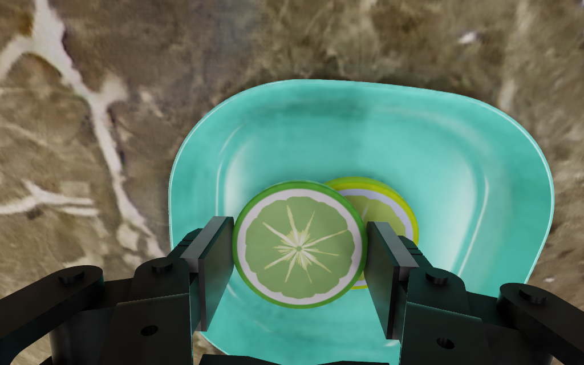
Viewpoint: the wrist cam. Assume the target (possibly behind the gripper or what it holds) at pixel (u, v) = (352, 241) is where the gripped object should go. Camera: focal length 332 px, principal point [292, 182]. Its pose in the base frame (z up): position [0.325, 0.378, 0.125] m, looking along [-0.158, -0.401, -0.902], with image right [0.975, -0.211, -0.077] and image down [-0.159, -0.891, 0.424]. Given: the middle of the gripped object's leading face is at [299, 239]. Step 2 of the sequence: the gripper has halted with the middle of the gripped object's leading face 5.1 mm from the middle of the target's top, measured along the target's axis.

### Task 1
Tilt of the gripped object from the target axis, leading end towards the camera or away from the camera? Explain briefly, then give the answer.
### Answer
Leading end at [299, 239]
10 mm back along its center line: [298, 251]
If it were straight, that would be at [298, 256]
The difference has a component of 4.6 px towards the camera
At about 2.27 px/mm, that's 4.6 / 2.27 = 2.0 mm
Its tail end leans asin(2.0 / 10) = 12° that way, so its leading end points away from the camera
=> away

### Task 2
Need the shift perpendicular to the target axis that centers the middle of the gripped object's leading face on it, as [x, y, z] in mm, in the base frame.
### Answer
[20.1, -7.4, 0.0]

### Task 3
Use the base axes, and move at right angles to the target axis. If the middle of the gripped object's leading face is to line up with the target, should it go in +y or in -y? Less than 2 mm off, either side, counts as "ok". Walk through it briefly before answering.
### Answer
Move right ≈ 21.0 mm, along [0.99, -0.14, 0.00]
Move away from the camera ≈ 4.5 mm, along [-0.14, -0.99, 0.00]
y: 21.0 × -0.14 + 4.5 × -0.99 = -7.4 mm
=> -y

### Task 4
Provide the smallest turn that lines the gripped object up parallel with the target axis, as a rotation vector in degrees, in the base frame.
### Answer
[11, -4, 0]

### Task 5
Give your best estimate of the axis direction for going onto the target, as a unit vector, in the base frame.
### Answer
[0.00, 0.00, -1.00]

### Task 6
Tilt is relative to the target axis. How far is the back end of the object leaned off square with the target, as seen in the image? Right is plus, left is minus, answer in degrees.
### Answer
2°

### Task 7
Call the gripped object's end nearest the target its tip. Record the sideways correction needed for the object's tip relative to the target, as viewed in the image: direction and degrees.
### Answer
Right, 2°

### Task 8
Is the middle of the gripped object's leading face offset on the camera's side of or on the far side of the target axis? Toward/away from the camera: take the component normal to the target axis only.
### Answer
camera's side

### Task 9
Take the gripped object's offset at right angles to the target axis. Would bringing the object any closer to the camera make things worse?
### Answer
Yes

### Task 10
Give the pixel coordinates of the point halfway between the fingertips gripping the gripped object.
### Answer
[298, 247]

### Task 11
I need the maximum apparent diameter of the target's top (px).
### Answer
131 px

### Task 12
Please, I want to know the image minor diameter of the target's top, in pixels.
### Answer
107 px

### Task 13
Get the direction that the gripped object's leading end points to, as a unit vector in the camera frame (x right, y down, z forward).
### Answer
[0.05, -0.23, 0.97]

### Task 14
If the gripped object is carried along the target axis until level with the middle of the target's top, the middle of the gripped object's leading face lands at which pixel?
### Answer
[300, 232]
